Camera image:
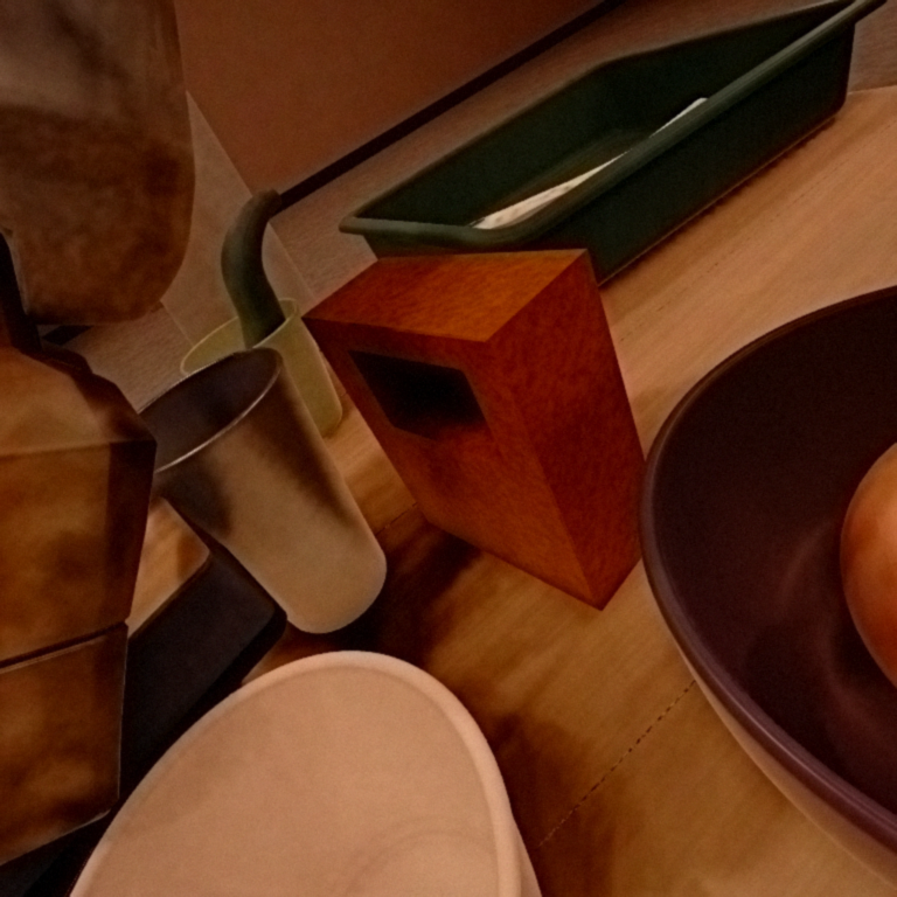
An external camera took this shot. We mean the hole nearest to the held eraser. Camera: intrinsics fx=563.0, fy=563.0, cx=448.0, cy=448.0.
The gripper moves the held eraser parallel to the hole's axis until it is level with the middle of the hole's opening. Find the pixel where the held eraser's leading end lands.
[398, 394]
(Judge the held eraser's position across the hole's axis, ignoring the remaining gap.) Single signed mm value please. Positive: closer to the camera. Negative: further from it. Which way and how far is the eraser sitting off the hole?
-9
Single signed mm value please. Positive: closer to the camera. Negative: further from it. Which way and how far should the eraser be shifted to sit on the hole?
9
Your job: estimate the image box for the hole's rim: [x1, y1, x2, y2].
[346, 348, 506, 465]
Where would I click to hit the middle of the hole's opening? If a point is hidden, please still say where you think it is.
[421, 403]
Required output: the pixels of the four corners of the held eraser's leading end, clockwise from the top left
[159, 491], [227, 548], [294, 619], [213, 553]
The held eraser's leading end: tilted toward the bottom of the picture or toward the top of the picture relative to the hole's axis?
up
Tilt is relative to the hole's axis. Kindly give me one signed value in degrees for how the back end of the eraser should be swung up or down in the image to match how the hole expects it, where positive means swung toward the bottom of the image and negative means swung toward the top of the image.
-4°
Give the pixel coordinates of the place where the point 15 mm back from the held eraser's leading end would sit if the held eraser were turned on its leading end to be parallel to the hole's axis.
[176, 590]
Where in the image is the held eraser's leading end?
[221, 550]
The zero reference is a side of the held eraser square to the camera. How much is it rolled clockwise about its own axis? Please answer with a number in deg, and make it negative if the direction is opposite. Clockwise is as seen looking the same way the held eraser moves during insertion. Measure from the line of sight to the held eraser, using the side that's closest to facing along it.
28
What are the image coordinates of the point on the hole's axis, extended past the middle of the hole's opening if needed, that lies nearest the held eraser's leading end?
[239, 568]
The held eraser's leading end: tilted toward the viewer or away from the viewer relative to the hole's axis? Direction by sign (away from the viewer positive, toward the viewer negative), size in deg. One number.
-3
